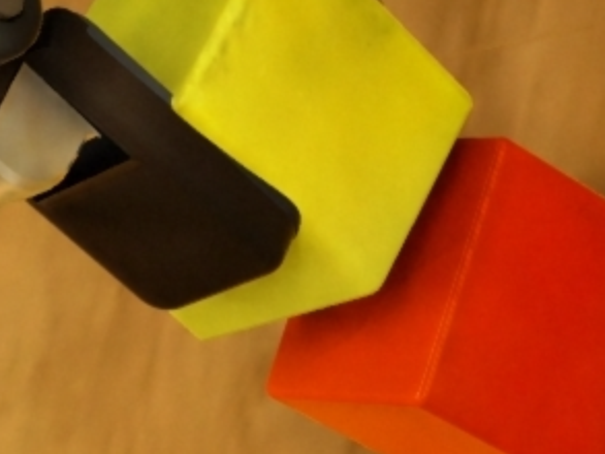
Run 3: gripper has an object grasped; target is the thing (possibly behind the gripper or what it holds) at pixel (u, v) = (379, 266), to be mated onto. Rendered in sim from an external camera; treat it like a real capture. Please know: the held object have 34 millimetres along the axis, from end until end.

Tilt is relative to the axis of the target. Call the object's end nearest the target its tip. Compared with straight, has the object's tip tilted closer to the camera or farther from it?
Closer to the camera.
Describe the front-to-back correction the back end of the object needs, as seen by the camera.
Leaning toward the camera
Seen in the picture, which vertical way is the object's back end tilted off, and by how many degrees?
Up, 13°
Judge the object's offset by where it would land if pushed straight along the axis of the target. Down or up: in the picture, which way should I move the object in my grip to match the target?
down
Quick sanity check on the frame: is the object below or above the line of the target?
Above
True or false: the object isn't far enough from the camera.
False
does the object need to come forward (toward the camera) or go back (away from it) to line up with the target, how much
forward, 2.8 mm
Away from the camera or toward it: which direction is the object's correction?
Toward the camera.
